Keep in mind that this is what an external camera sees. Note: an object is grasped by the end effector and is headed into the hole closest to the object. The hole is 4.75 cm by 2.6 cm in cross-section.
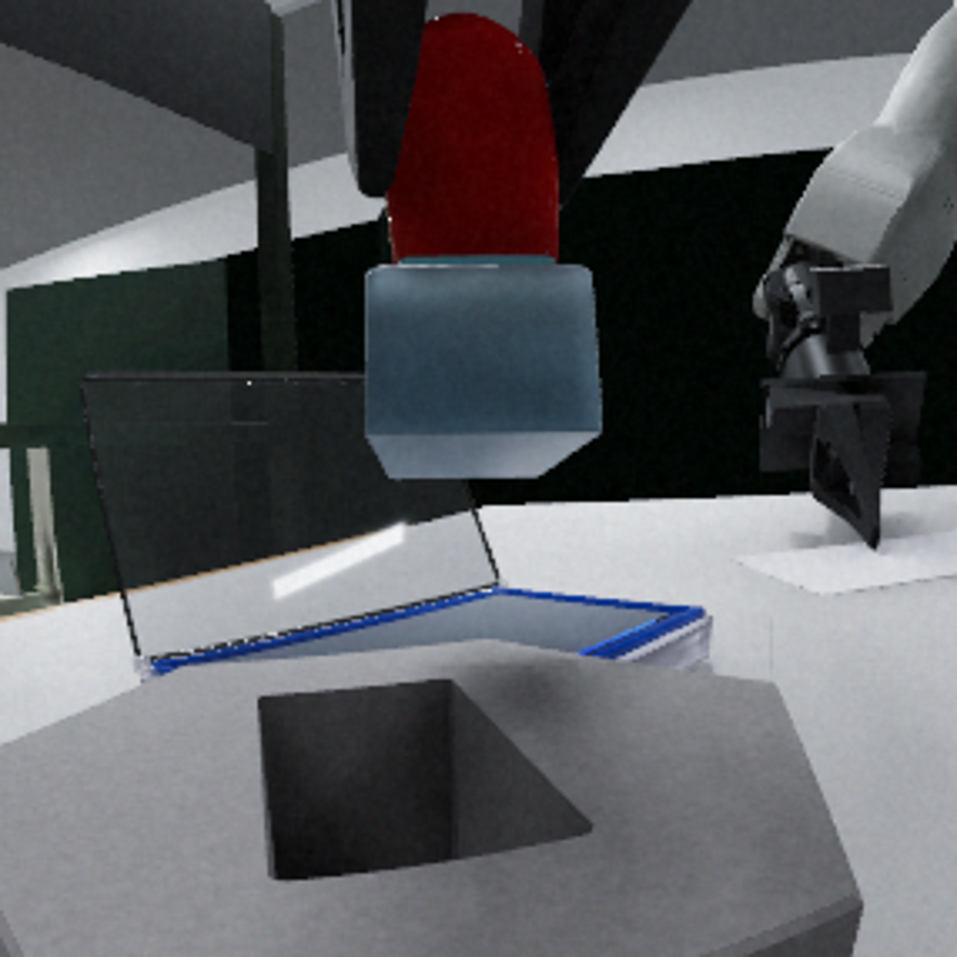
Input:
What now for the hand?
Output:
Tilt the object's upper end 2.5° to the left and 7.7° toward the viewer, pivoting on its leading end. Twist it 12.8° anticlockwise, as seen from its upper end. Move the object 11.4 mm to the left and 21.4 mm toward the viewer. Then guide it straight in.
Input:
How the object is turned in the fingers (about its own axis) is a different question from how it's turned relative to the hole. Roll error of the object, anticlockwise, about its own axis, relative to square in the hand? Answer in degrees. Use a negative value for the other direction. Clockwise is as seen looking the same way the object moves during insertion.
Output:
-13.2
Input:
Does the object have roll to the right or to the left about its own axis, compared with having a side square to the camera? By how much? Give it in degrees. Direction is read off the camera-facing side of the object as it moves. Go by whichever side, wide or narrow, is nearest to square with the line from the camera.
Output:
right, 3.6°
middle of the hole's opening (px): (386, 752)
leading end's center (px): (472, 461)
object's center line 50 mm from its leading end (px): (458, 113)
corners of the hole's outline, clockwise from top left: (257, 695), (450, 677), (599, 831), (268, 883)
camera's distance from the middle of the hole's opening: 8.2 cm
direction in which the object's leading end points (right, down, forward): [0.00, 0.99, -0.13]
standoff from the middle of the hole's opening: 29.2 mm
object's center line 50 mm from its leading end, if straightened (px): (443, 91)
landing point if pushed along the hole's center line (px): (482, 685)
